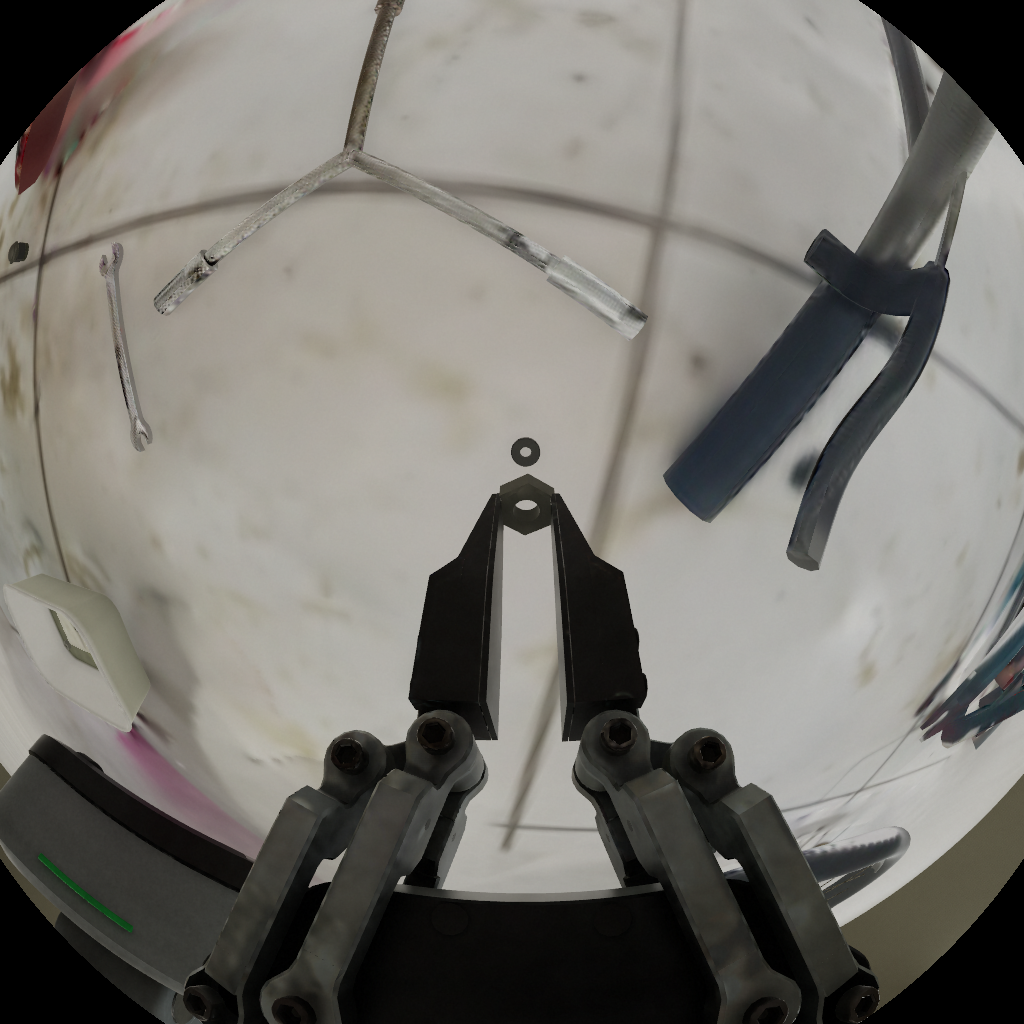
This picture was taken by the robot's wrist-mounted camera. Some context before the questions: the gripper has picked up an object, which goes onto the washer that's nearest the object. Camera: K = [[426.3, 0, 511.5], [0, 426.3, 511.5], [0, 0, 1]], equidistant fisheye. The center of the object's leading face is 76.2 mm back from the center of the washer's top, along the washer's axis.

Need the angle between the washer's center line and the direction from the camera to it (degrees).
12
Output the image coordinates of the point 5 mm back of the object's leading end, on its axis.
[526, 509]
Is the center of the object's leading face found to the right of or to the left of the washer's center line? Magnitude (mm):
0.3 mm left
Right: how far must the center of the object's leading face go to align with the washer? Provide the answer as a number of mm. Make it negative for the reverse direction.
+0.3
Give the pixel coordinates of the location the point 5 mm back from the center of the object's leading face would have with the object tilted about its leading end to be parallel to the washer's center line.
[526, 504]
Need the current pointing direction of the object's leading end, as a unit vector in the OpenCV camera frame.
[0.02, -0.57, 0.82]
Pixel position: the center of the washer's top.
[525, 452]
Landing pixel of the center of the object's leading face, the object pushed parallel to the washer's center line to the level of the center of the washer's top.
[524, 442]
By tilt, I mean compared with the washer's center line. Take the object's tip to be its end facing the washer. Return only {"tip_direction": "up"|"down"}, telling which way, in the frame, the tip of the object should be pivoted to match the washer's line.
{"tip_direction": "down"}
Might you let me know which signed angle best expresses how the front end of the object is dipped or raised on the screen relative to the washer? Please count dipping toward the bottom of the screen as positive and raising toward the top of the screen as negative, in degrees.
-14°
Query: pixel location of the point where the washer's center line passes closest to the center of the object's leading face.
[527, 514]
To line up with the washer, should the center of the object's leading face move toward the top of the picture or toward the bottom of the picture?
Down
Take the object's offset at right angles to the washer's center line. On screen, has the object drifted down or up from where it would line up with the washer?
Up
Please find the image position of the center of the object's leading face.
[526, 498]
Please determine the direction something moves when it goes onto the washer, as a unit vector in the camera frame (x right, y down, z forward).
[0.02, -0.35, 0.94]
